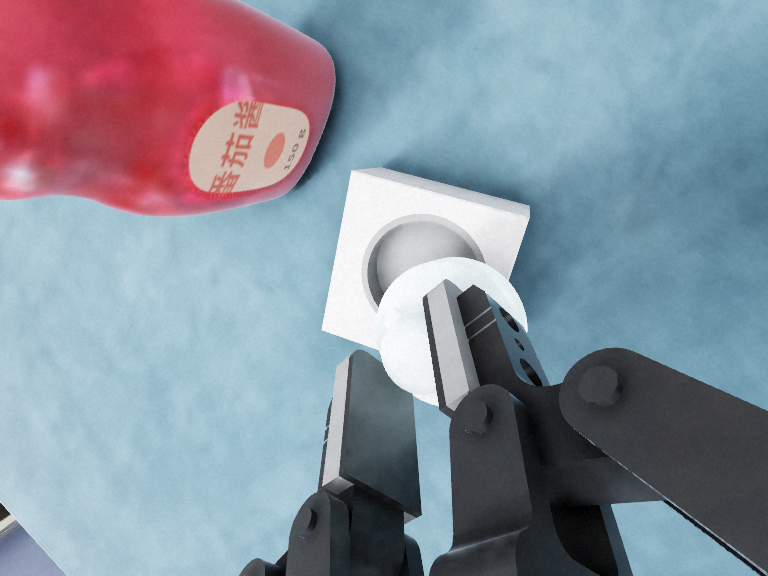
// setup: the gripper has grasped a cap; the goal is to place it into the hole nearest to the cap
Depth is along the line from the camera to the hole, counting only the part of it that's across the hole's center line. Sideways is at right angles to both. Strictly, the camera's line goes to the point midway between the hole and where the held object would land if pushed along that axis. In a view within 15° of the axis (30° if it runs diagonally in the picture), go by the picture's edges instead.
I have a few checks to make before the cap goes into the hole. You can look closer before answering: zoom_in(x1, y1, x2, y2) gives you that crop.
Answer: zoom_in(270, 160, 590, 480)
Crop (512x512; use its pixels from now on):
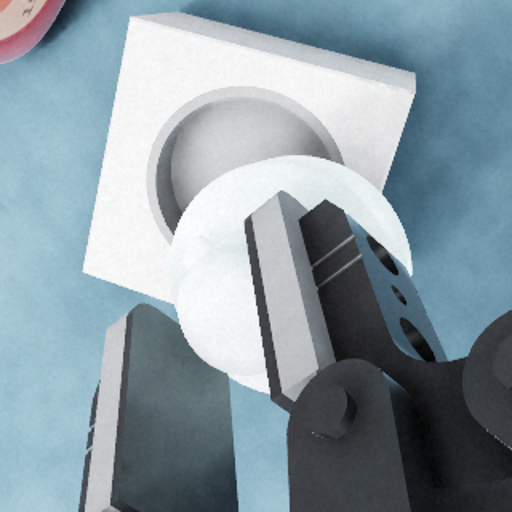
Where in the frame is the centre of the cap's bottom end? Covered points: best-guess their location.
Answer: [298, 264]
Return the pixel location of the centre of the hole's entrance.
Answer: [242, 189]
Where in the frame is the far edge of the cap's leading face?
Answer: [244, 345]
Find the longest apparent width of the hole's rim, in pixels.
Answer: 185 px
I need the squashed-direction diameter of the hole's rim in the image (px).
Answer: 174 px
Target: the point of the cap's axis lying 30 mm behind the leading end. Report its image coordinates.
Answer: [245, 306]
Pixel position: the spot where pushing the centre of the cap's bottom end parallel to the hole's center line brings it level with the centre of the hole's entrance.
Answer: [318, 217]
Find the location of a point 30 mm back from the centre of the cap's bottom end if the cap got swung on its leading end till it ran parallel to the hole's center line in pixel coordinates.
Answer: [270, 333]
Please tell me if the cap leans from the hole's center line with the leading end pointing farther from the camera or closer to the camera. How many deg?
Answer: farther, 3 deg
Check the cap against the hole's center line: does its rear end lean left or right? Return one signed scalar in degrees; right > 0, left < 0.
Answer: -10
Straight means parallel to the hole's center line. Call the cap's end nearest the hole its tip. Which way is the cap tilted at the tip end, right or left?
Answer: Right
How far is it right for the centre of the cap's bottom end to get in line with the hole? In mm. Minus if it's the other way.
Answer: -18.3
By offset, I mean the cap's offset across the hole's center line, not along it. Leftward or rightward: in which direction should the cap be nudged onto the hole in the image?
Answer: Leftward
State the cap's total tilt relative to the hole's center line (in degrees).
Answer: 11 deg
